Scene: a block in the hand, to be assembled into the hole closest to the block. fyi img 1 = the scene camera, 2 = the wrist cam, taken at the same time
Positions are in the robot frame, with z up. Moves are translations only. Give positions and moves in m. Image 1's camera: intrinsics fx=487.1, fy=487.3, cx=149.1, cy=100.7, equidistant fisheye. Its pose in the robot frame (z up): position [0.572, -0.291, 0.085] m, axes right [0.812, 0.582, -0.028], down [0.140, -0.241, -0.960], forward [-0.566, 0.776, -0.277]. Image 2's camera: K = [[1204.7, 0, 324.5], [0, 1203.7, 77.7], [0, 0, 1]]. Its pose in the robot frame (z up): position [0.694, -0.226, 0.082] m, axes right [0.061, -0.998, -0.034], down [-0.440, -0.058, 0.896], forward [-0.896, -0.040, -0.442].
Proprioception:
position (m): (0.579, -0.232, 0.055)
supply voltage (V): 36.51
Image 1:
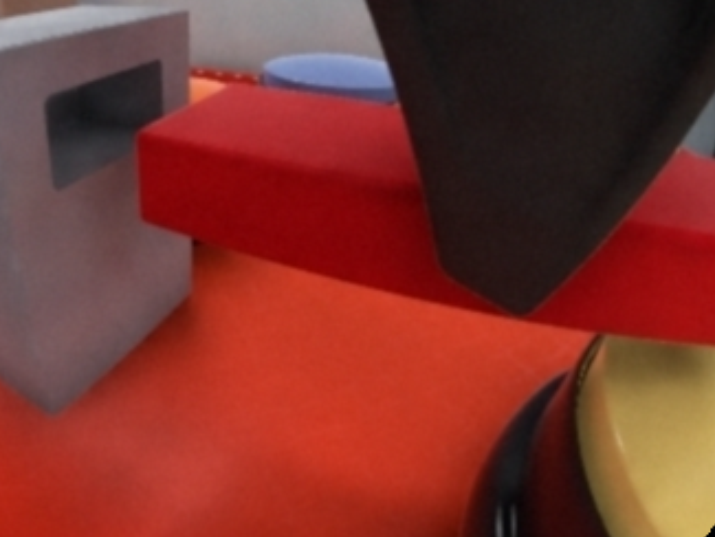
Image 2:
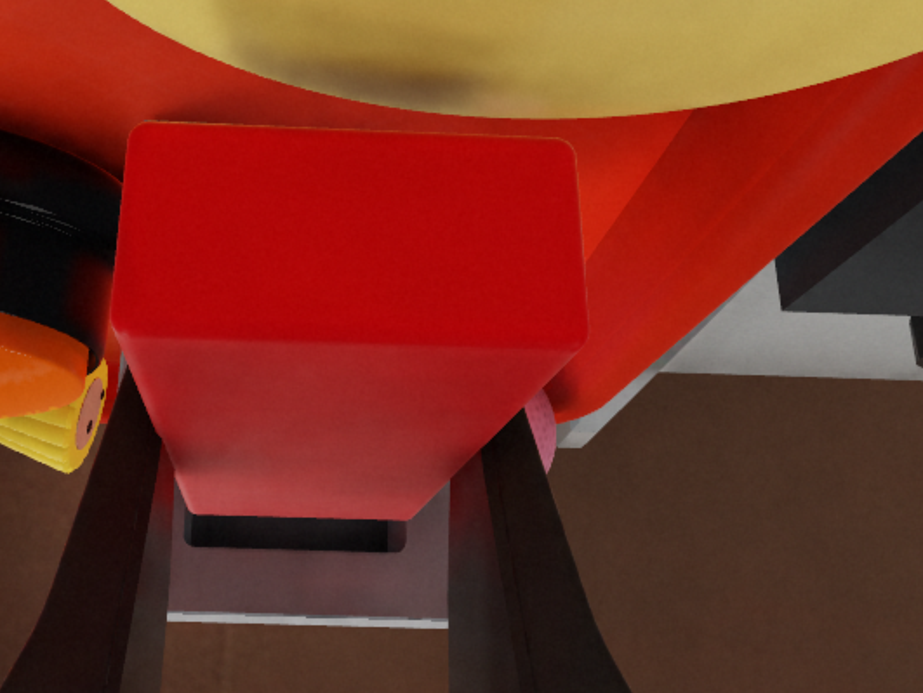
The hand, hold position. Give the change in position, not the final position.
(0.000, 0.000, 0.000)
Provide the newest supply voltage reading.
36.51 V
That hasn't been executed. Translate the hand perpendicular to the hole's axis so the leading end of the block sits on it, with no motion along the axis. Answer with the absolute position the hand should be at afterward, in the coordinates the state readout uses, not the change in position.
(0.579, -0.232, 0.057)
